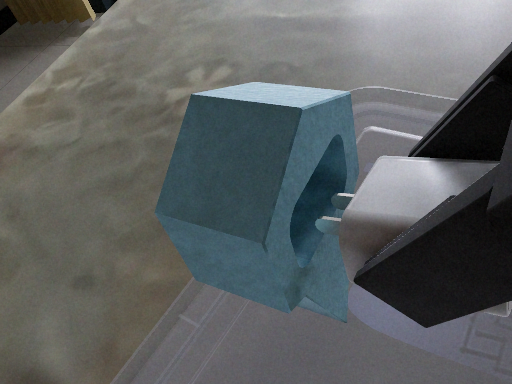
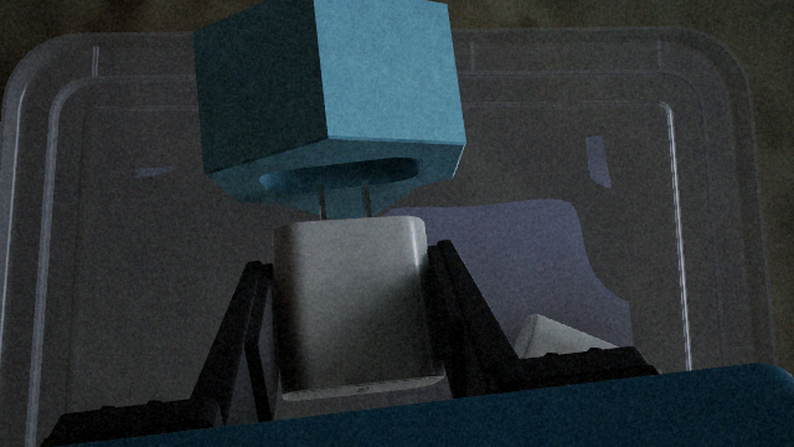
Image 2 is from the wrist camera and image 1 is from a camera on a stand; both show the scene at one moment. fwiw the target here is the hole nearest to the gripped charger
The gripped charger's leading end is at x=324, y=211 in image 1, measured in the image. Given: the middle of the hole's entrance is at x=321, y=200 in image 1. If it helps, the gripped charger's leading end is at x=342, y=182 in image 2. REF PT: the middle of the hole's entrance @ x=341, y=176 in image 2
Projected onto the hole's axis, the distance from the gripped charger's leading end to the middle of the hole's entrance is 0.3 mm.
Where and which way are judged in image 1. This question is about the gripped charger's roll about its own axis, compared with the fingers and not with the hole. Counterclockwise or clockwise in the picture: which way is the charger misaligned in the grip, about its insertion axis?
clockwise
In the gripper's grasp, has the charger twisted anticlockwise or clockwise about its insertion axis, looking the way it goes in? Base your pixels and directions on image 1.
Clockwise
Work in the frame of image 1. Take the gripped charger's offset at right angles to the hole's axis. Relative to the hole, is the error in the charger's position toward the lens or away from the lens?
Away from the lens
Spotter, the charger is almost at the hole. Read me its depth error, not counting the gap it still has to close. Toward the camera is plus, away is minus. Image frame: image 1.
-4.3 mm
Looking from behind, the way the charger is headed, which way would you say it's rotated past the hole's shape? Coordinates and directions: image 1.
Clockwise.
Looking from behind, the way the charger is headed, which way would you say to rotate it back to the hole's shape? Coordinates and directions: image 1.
Counterclockwise.
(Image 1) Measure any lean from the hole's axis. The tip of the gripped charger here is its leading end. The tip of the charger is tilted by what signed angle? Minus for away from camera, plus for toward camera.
-7.3°
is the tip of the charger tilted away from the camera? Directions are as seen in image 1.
yes
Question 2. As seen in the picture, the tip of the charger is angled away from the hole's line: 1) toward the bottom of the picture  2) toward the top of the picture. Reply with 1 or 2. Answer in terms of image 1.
1
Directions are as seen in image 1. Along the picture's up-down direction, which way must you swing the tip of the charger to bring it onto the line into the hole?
Upward
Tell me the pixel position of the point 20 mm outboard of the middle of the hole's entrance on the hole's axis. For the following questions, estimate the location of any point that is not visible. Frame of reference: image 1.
x=381, y=213
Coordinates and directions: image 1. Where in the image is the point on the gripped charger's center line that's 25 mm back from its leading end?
x=396, y=221
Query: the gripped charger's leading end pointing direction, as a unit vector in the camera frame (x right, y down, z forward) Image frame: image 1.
[-0.81, -0.09, 0.58]
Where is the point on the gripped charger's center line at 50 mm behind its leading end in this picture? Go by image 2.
x=359, y=356
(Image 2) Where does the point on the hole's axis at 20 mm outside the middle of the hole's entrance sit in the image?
x=349, y=247
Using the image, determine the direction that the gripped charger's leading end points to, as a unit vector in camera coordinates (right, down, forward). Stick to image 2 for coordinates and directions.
[-0.12, -0.94, 0.31]
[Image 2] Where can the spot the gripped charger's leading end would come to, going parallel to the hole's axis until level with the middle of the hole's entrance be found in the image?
x=342, y=181
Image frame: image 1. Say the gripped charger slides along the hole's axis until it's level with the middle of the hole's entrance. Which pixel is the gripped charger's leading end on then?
x=323, y=211
